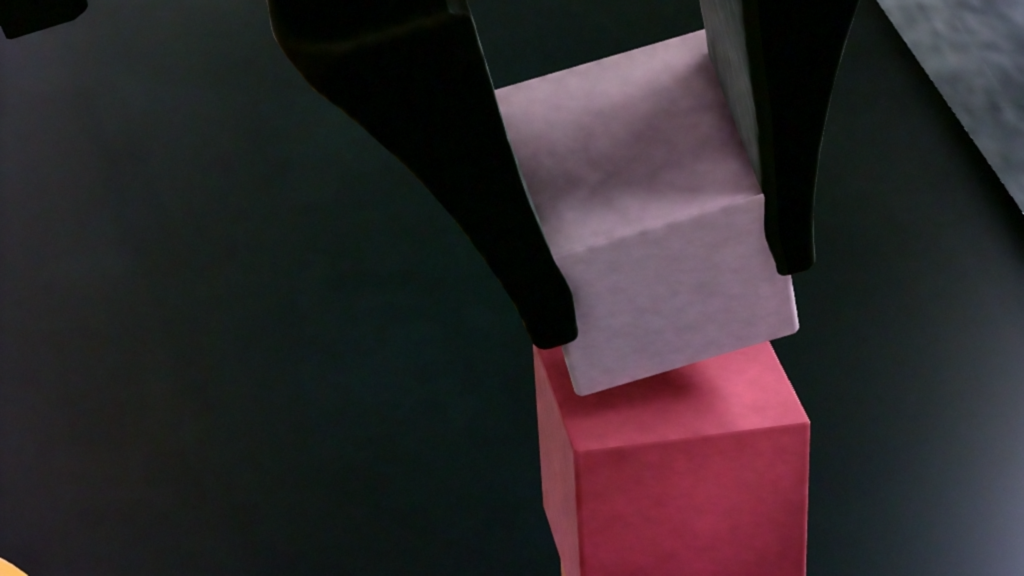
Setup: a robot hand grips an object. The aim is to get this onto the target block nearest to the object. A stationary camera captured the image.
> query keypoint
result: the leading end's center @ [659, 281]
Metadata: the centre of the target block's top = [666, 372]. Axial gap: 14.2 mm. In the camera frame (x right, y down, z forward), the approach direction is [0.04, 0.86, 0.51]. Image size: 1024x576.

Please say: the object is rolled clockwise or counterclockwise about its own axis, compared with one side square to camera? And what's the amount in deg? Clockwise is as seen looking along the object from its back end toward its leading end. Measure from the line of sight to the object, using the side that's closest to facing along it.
counterclockwise, 5°
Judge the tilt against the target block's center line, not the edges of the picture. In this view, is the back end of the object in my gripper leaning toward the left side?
Yes
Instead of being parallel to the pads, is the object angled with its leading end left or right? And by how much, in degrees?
0°
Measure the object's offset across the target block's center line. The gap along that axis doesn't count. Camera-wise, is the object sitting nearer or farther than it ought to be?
farther
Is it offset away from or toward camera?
Away
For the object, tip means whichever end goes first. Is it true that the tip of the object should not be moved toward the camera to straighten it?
No
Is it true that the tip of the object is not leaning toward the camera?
Yes
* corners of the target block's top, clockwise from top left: [529, 328], [750, 300], [813, 420], [571, 453]
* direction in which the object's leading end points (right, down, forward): [0.20, 0.61, 0.76]
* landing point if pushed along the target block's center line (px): [660, 358]
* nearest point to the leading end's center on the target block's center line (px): [665, 295]
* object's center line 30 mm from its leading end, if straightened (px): [658, 106]
